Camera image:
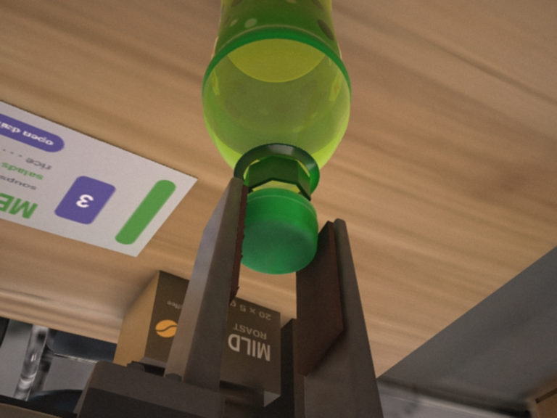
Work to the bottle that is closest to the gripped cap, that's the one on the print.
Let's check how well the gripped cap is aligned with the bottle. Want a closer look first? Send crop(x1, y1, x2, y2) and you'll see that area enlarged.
crop(200, 140, 320, 260)
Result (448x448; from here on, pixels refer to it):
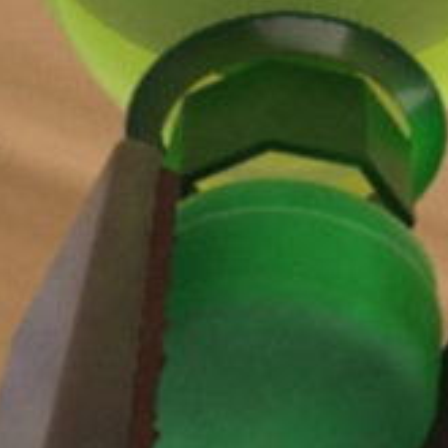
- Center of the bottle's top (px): (285, 234)
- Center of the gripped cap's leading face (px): (284, 288)
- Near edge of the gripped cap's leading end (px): (283, 177)
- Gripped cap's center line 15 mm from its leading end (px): (272, 411)
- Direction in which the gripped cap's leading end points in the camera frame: [0.07, -0.72, 0.69]
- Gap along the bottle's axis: 5.3 mm
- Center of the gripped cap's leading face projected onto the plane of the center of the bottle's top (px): (284, 248)
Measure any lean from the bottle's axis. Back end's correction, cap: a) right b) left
a
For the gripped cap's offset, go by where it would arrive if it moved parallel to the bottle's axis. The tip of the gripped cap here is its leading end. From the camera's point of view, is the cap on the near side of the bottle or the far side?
The far side.
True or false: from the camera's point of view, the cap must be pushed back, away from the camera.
False
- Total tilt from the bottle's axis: 4°
